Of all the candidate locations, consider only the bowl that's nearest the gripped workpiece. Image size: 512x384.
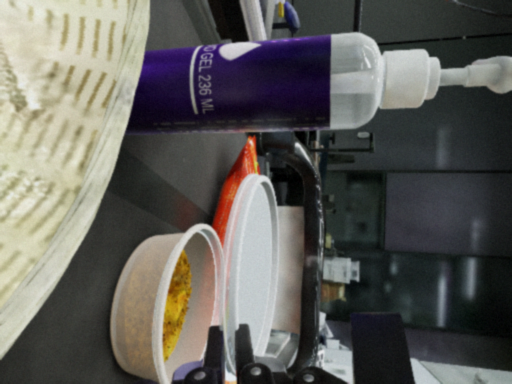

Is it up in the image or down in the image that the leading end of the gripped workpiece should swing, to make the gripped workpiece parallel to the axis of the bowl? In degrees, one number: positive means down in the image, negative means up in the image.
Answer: 1

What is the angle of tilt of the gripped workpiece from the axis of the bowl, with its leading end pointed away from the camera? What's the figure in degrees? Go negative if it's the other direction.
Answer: 0

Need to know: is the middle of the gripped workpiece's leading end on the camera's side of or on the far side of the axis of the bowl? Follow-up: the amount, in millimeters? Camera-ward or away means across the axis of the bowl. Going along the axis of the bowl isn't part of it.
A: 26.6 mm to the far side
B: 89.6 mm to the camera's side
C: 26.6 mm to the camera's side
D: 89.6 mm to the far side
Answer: C

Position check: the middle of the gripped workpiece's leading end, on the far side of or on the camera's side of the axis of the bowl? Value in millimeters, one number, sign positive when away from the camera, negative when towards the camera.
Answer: -26.6

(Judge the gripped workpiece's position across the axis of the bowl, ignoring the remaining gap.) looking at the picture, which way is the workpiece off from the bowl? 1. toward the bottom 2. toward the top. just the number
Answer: 2

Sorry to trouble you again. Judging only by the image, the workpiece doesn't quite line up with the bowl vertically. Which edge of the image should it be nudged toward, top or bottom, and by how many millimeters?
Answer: Bottom, 26.9 mm
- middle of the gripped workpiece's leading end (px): (251, 268)
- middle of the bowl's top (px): (200, 305)
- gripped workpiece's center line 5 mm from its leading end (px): (258, 269)
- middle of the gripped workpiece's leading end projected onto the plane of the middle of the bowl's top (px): (191, 264)
